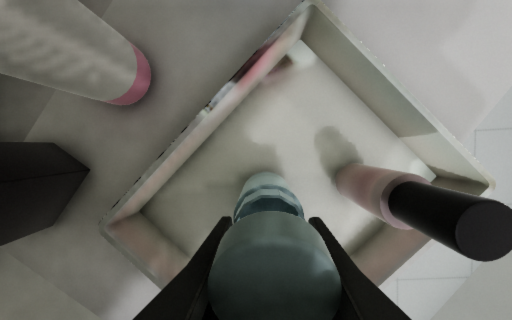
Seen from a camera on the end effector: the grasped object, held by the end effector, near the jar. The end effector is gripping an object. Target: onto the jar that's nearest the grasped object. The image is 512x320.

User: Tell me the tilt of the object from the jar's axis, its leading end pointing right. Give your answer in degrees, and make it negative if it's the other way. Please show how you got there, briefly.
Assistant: Leading end at (271, 258)
10 mm back along its center line: (272, 280)
If it were straight, that would be at (273, 275)
The difference has a component of 1.0 px left
At about 2.97 px/mm, that's 1.0 / 2.97 = 0.3 mm
Its back end leans asin(0.3 / 10) = 2° that way, so its leading end points right
=> 2
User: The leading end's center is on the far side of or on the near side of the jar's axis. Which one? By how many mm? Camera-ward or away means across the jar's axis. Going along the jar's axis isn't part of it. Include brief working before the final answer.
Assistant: Leading end at (271, 258), jar at (269, 230)
Gap along the axis ≈ 19.2 mm
Pushed straight on, it lands at (269, 235)
Its miss has a component of 4.4 px to the far side
Scale that way ≈ 1.99 px/mm
Offset = 4.4 / 1.99 = 2.2 mm
=> far side, 2.2 mm
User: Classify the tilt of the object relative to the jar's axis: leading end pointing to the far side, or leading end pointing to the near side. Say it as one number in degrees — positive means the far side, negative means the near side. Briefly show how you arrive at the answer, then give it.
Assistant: If it were straight, the object would be seen about 32° from end-on
It's seen about 41° from end-on
Its back end leans 41 - 32 = 9° to the far side, so its leading end points to the near side
=> -9
